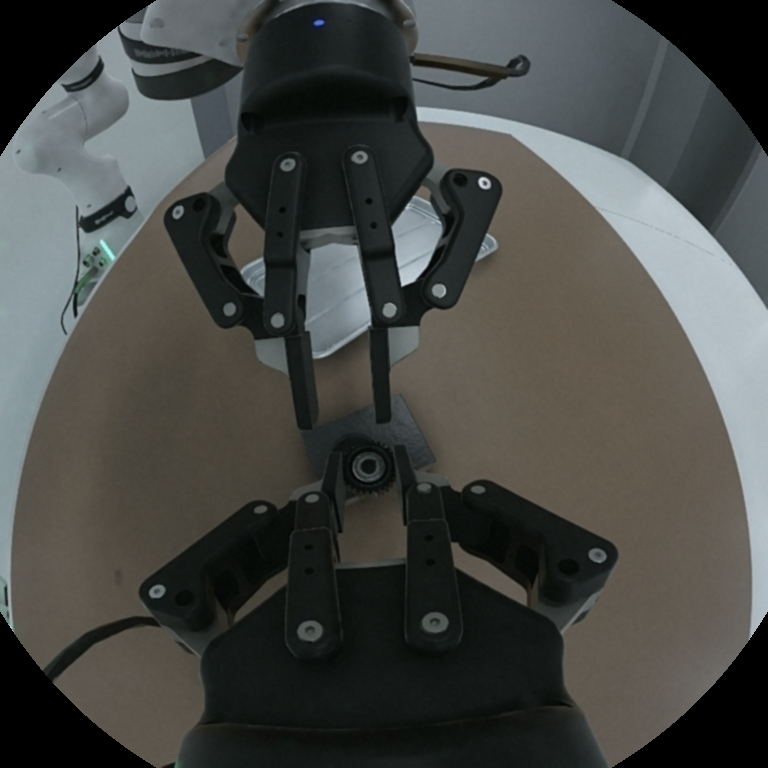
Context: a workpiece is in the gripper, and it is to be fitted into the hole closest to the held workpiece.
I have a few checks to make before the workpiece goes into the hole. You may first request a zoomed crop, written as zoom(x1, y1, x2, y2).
zoom(280, 370, 450, 540)
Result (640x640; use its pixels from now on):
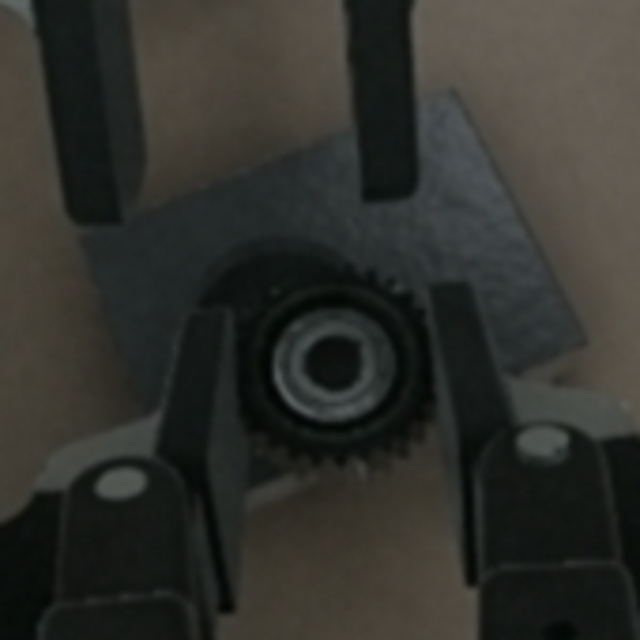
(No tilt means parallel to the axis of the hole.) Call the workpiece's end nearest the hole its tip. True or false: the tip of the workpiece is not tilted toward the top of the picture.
True
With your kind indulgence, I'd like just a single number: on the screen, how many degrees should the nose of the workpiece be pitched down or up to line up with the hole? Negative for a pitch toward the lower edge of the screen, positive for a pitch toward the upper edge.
+5°
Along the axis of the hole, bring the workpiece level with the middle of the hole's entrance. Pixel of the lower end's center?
(341, 409)
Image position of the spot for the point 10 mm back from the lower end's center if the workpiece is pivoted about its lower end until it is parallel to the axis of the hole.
(336, 372)
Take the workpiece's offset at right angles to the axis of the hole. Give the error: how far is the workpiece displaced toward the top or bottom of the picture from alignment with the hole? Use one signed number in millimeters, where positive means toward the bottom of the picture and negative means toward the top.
+12.7 mm
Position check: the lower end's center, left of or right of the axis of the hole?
right
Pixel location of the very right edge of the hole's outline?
(378, 328)
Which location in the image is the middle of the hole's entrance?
(279, 327)
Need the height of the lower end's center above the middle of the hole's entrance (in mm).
13.4
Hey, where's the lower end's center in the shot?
(338, 389)
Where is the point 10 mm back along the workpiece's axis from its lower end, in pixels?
(334, 366)
